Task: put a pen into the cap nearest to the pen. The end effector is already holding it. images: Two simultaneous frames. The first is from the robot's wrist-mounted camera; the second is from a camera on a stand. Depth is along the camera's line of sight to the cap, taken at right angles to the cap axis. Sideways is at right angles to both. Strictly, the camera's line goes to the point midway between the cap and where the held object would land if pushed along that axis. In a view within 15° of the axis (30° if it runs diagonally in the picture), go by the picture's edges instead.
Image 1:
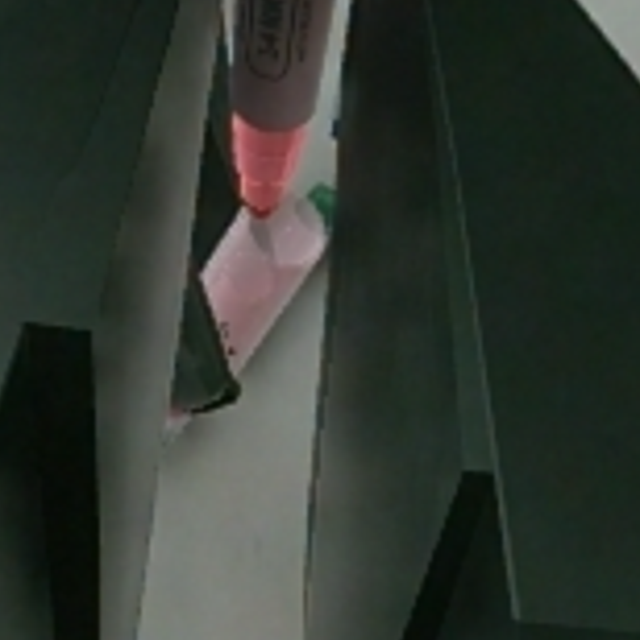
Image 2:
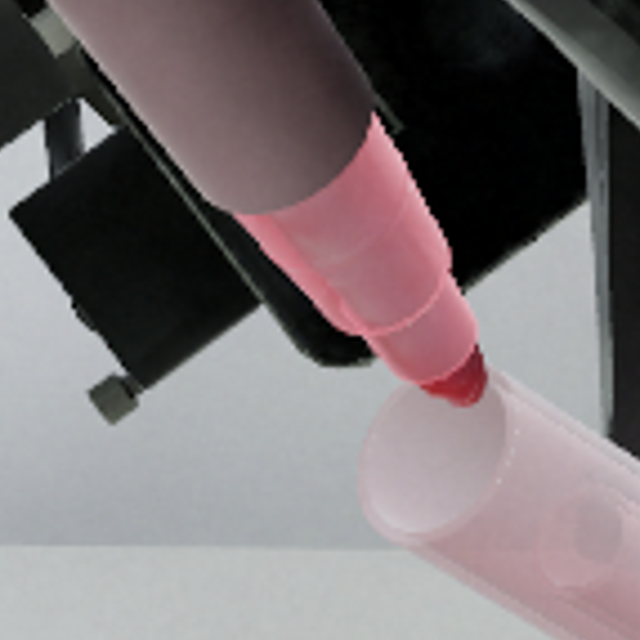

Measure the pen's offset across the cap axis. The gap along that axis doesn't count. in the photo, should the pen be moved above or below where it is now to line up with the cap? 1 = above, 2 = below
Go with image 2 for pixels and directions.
2
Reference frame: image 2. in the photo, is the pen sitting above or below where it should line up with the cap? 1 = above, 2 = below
1
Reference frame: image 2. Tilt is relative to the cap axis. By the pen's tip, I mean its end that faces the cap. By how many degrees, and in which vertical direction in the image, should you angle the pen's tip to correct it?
14.3° up
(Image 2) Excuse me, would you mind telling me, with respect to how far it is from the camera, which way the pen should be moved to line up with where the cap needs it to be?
Farther from the camera
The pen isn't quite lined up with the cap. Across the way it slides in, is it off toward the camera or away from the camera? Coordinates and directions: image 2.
toward
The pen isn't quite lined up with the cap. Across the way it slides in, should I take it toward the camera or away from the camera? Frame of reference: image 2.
away
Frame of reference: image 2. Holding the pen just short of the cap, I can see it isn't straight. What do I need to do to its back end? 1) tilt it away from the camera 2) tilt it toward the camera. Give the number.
1
